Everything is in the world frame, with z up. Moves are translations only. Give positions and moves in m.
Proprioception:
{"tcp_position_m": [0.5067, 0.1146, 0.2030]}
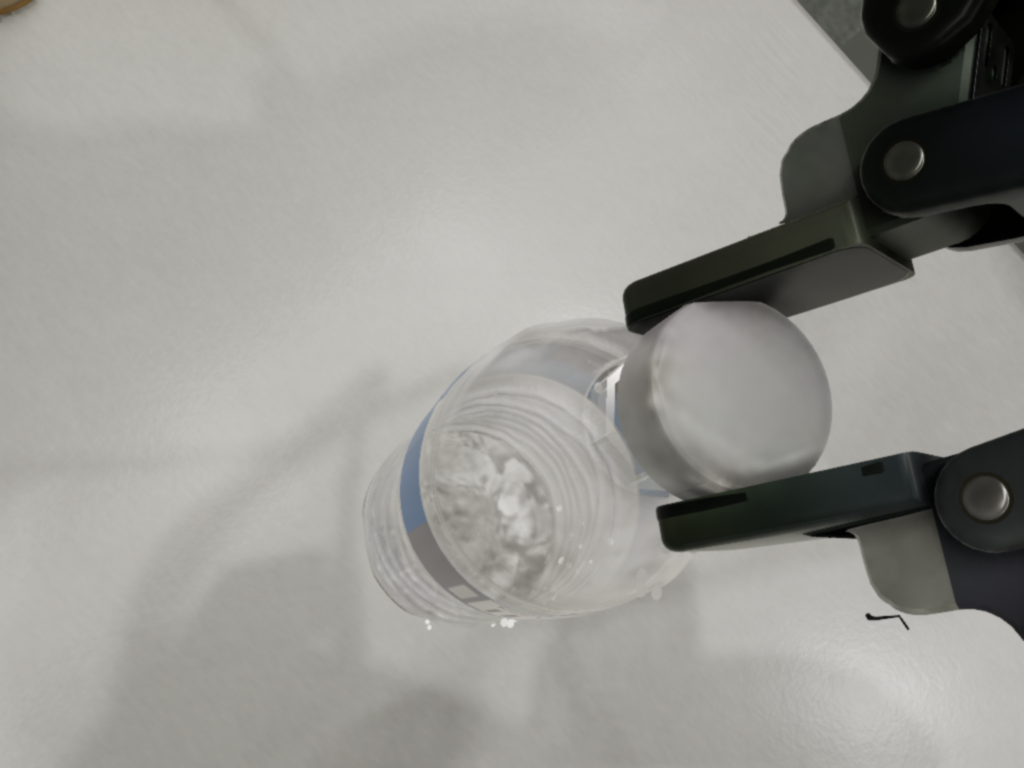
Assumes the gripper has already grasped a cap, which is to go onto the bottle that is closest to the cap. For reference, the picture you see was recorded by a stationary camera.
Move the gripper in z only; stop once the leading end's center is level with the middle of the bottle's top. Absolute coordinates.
[0.5067, 0.1146, 0.1914]
